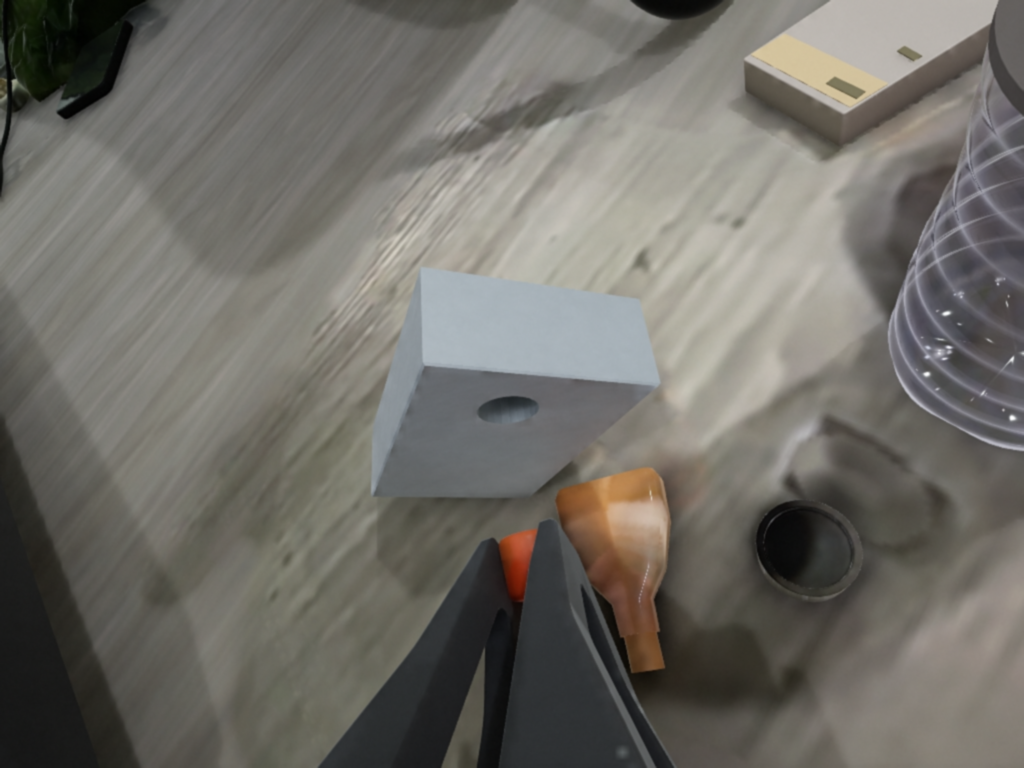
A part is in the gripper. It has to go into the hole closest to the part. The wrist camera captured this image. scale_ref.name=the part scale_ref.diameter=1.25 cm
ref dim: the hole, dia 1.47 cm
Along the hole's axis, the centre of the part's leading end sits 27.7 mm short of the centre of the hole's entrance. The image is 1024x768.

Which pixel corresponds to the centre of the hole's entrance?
(508, 410)
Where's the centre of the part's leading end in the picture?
(524, 535)
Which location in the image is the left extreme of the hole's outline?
(477, 413)
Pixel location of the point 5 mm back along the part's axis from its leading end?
(529, 557)
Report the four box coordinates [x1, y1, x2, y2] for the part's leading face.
[497, 527, 552, 542]
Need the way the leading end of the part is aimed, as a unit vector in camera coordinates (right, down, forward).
[-0.20, -0.88, 0.43]
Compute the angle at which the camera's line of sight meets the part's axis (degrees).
80.0 deg
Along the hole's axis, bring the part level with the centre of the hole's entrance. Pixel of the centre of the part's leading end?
(513, 423)
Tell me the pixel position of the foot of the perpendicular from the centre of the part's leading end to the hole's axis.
(520, 527)
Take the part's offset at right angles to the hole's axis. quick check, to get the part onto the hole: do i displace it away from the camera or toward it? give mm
toward the camera, 7.9 mm
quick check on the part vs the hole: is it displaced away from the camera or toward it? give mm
away from the camera, 7.9 mm
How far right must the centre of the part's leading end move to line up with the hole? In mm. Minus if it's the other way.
-0.8
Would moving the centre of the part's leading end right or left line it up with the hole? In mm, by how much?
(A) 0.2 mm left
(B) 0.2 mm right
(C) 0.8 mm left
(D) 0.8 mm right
C
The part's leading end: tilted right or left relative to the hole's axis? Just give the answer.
left
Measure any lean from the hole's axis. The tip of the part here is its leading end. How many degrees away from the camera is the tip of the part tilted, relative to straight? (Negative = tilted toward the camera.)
-2.6°
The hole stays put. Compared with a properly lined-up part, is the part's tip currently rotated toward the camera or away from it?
The tip is rotated 2.6° toward the camera.
